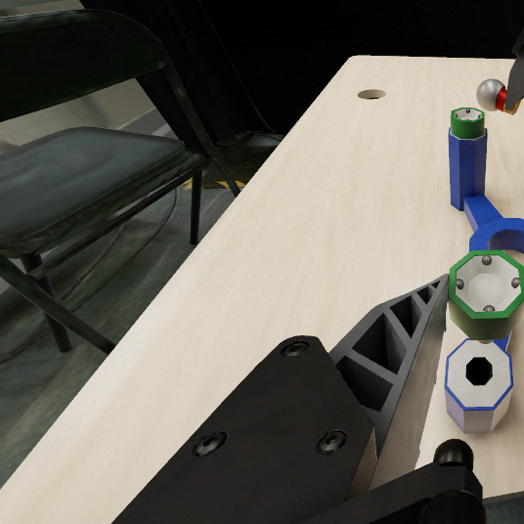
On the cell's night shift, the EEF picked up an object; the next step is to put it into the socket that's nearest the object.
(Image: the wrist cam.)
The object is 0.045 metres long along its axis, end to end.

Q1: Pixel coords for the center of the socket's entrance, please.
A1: (479, 370)
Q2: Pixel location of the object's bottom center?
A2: (485, 334)
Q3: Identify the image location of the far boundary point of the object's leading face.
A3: (486, 323)
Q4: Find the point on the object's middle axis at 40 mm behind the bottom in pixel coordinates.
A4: (487, 288)
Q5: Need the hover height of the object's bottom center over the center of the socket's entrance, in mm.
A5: 32.7 mm
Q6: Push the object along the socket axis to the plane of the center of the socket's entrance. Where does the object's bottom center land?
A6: (482, 363)
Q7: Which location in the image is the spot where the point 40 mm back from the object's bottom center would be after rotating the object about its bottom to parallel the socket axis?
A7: (489, 284)
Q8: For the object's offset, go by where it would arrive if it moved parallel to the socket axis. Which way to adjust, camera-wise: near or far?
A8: Near.
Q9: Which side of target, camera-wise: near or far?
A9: Far.
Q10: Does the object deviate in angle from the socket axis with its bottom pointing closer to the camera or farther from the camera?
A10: Farther
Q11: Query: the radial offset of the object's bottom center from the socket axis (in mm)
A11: 4.1 mm
